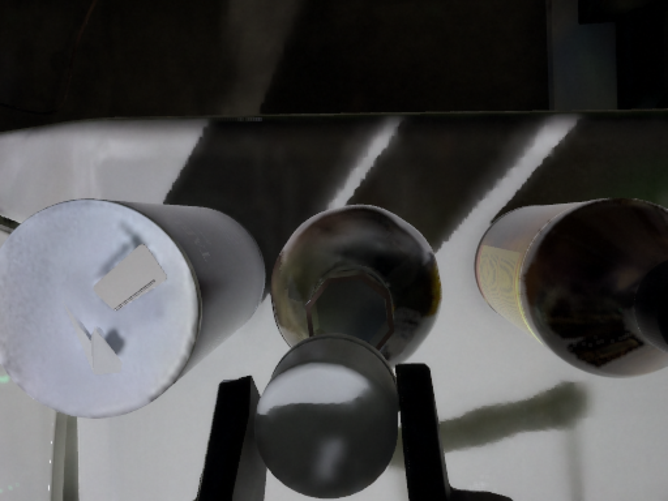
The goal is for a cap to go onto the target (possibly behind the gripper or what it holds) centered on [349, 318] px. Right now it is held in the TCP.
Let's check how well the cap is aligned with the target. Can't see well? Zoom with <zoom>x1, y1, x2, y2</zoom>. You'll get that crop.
<zoom>160, 171, 490, 501</zoom>
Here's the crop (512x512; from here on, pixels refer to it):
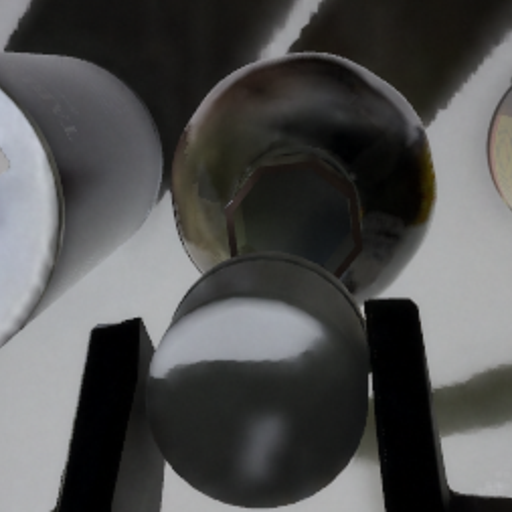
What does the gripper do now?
Swing the cap's rear end 3 deg toward the top of the picture, pivoting on its leading end. Shift the cap 2.8 mm right and 14.3 mm toward the top of the picture. Then slide it straight on.
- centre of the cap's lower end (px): (268, 349)
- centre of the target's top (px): (293, 229)
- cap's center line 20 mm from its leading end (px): (257, 404)
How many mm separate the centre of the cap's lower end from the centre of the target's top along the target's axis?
Unclear when looking along the axis: roughly 11 to 28 mm. A side view would settle it.
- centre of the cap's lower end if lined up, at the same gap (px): (287, 257)
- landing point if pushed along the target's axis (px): (277, 307)
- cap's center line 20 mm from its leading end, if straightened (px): (259, 397)
